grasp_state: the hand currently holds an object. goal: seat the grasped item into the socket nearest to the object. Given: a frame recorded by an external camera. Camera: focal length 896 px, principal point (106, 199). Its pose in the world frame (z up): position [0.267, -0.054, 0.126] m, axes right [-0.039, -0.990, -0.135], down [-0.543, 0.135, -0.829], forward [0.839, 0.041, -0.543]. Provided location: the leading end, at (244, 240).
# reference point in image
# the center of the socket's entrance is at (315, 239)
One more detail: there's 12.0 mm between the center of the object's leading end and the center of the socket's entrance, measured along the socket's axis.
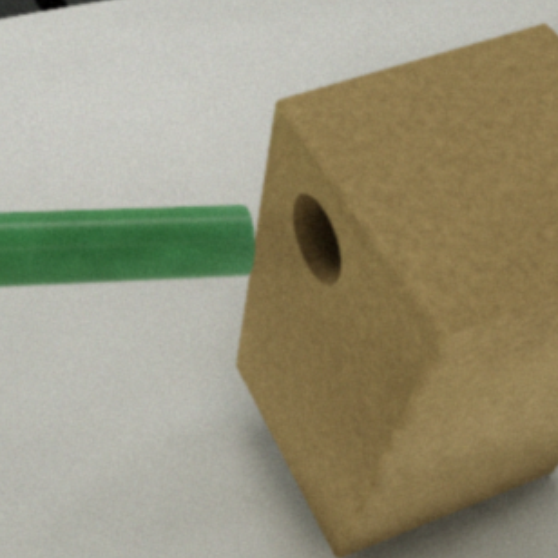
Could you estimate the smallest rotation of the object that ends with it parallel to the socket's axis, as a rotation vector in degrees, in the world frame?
[-10, -3, 10]
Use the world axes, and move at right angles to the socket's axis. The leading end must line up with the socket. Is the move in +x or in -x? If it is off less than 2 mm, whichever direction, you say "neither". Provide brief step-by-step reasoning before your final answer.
Move down in the image ≈ 2.5 mm, along [-0.61, -0.18, -0.77]
Move away from the camera ≈ 9.3 mm, along [0.74, 0.21, -0.64]
x: 2.5 × -0.61 + 9.3 × 0.74 = 5.4 mm
So: +x
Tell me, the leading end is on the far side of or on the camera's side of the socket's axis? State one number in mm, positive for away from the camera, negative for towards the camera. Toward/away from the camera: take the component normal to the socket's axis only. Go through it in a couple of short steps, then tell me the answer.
Leading end at (244, 240), socket at (315, 239)
Gap along the axis ≈ 12.0 mm
Pushed straight in, it lands at (339, 210)
Its miss has a component of 32.3 px towards the camera
Scale that way ≈ 3.49 px/mm
Offset = 32.3 / 3.49 = 9.3 mm
So: -9.3
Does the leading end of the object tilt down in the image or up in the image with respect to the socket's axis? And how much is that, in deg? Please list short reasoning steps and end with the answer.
Leading end at (244, 240)
20 mm back along its center line: (65, 248)
If it were straight, that would be at (74, 294)
The difference has a component of 46.6 px up in the image
At about 9.27 px/mm, that's 46.6 / 9.27 = 5.0 mm
Its tail end leans asin(5.0 / 20) = 14° that way, so its leading end points down in the image
So: Down, 14°
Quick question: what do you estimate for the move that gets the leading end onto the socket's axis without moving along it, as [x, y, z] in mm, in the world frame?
[5.3, 1.5, -7.8]
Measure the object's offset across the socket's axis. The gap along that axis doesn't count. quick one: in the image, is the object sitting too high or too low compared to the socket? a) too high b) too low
a
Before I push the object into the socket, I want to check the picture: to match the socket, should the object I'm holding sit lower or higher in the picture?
lower
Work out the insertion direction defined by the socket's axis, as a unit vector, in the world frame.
[0.28, -0.96, 0.00]
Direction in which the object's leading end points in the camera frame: [0.99, -0.04, 0.14]
